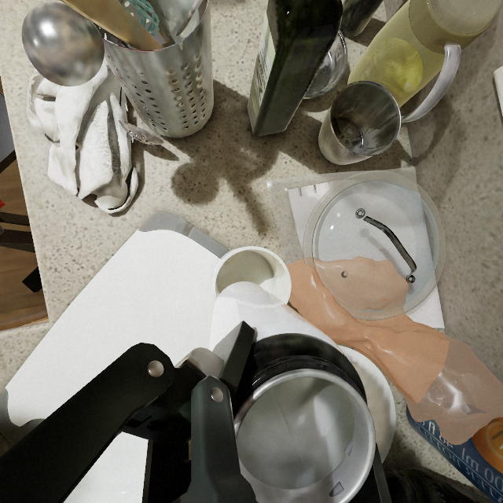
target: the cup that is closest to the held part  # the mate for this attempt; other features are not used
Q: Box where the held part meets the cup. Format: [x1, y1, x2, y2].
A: [130, 200, 360, 430]
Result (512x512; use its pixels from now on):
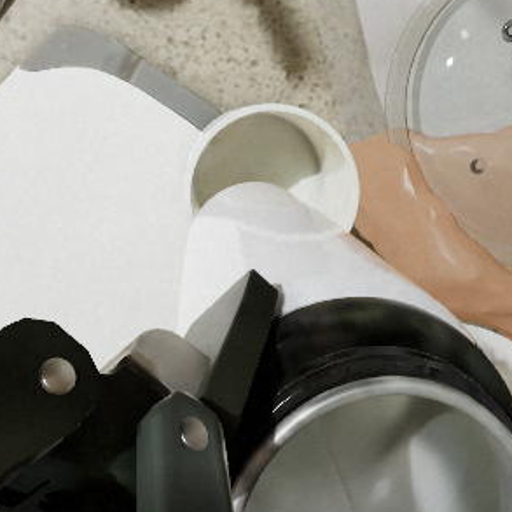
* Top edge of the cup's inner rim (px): (273, 110)
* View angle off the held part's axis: 14°
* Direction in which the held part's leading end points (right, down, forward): [-0.13, 0.00, 0.99]
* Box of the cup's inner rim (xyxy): [190, 112, 352, 273]

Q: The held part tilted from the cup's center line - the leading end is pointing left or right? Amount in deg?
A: 1° left
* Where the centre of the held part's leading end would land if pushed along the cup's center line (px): (253, 247)
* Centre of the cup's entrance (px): (273, 192)

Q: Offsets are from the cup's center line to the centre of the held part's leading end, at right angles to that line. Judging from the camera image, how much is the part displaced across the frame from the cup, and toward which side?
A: 10.2 mm toward the left

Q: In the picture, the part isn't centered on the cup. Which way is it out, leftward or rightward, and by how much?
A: Leftward, 10.2 mm

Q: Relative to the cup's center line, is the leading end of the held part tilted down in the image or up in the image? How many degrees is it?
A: 0°
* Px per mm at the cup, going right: 1.9
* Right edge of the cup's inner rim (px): (353, 191)

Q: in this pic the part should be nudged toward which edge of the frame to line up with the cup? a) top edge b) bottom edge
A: a
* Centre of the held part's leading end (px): (254, 249)
